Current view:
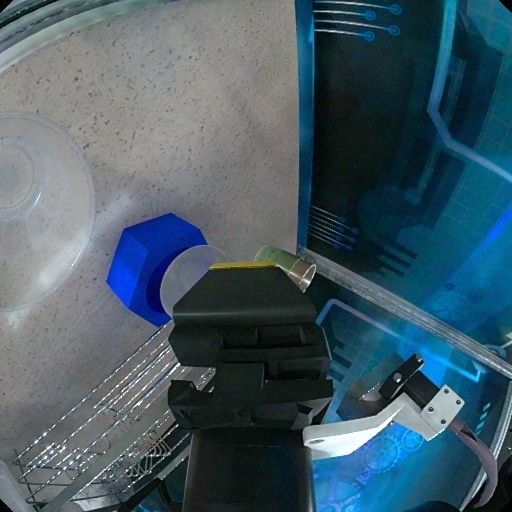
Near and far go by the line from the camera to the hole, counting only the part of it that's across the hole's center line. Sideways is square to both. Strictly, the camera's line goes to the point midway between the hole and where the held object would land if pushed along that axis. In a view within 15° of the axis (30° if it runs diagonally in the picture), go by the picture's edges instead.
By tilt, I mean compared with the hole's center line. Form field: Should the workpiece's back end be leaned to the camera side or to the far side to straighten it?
The back end should be leaned 15° to the far side.
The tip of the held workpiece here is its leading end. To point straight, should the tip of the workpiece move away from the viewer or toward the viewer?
toward
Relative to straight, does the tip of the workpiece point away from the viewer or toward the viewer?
away
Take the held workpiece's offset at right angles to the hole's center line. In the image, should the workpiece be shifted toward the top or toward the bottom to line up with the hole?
Toward the bottom
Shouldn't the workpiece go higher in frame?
No
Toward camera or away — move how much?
16.4 mm away from the camera.
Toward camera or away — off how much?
16.4 mm toward the camera.
